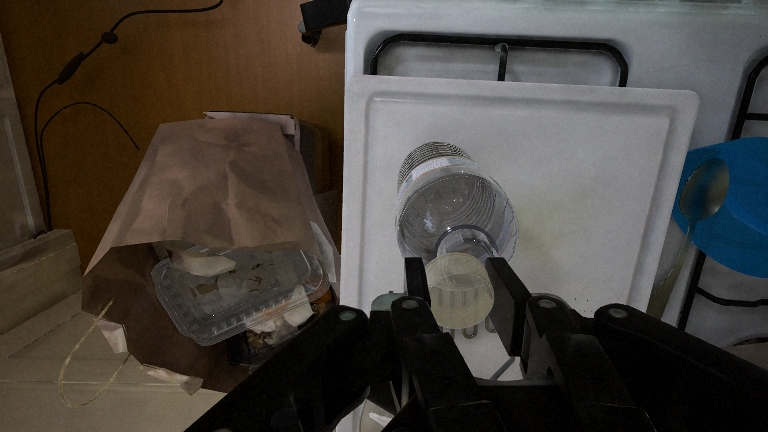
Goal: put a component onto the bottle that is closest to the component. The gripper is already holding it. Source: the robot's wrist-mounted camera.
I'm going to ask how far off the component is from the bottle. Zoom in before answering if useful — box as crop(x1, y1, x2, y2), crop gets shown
crop(360, 190, 510, 340)
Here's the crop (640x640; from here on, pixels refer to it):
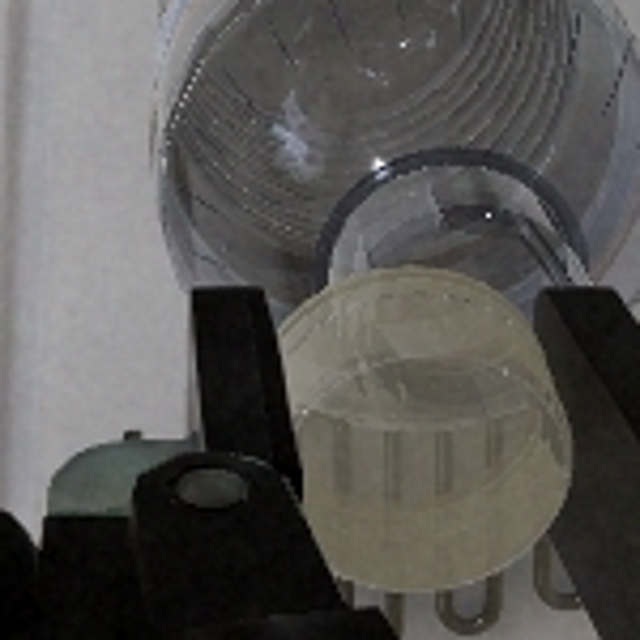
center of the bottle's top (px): (465,320)
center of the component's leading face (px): (400,393)
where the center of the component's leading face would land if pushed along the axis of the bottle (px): (391,361)
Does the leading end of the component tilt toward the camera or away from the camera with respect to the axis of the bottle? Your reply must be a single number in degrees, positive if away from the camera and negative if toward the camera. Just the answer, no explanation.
-9
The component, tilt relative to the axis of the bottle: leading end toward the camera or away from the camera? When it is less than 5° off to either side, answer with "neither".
toward
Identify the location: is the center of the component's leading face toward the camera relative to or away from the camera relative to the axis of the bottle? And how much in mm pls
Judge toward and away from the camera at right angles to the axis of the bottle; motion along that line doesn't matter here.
2 mm away
